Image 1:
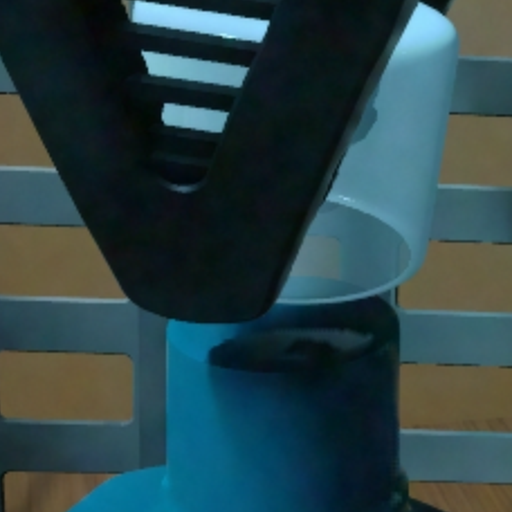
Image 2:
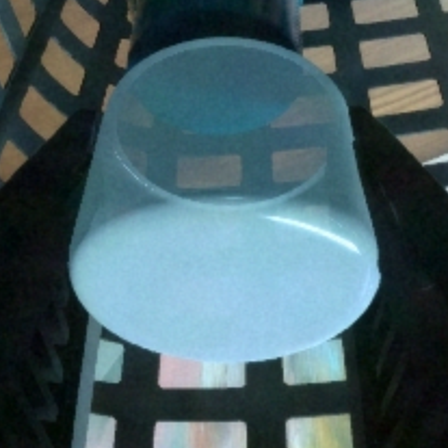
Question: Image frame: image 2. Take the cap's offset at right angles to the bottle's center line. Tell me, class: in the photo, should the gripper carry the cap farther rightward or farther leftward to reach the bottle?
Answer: It should carry it farther leftward.
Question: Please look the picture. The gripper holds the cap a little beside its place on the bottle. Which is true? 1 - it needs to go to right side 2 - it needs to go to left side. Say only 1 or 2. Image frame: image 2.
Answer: 2
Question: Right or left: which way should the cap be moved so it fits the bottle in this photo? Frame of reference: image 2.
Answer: left
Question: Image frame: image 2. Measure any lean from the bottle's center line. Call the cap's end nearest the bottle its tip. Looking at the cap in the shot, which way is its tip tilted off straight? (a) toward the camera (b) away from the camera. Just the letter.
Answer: b
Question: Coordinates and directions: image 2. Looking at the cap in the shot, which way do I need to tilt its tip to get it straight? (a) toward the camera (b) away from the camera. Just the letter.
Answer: a
